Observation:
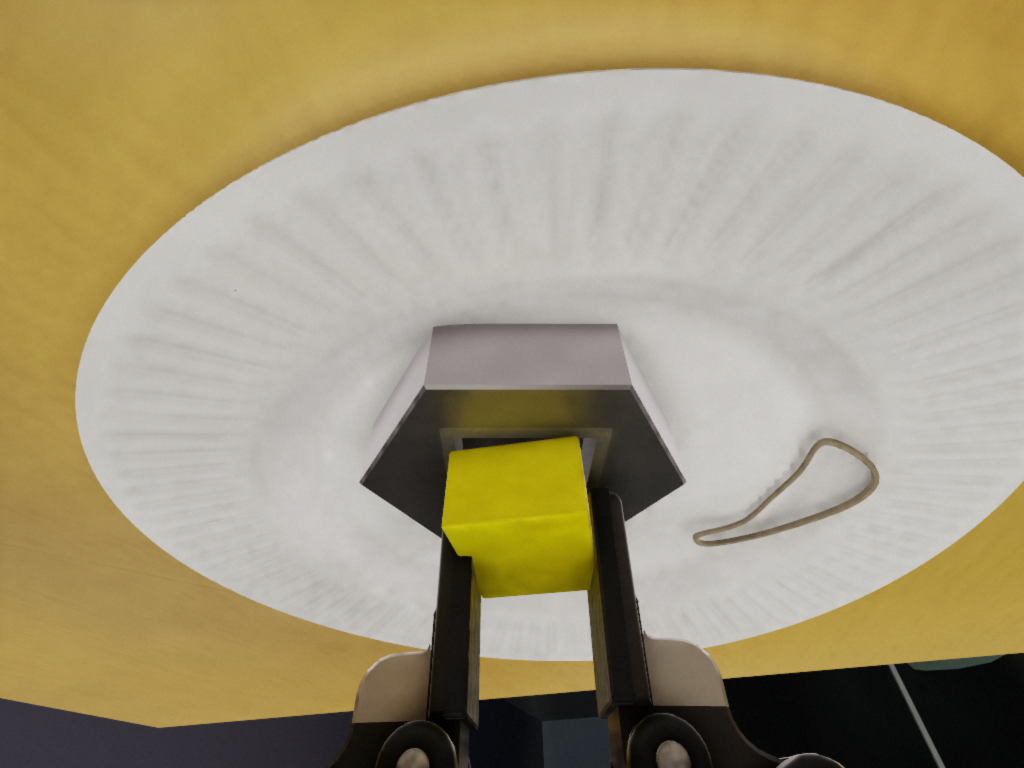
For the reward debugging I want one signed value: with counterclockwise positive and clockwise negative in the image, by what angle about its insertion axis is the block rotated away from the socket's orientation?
11.4°

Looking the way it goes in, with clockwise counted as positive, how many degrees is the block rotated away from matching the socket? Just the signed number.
-11.4

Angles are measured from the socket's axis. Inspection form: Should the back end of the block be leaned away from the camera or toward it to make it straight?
The back end should be leaned 2.0° away from the camera.

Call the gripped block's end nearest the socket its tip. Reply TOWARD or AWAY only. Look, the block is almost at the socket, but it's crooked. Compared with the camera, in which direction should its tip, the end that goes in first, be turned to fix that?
TOWARD

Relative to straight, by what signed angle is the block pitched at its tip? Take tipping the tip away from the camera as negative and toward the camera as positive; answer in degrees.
-2.0°

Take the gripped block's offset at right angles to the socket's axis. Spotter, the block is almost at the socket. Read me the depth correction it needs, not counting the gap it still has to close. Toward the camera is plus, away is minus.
-2.2 mm

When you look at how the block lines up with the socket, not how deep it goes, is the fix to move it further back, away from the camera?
Yes

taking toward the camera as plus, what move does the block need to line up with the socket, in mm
-2.2 mm

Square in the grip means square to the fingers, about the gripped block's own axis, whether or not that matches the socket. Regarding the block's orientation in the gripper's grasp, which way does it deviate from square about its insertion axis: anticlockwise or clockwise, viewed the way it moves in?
Anticlockwise
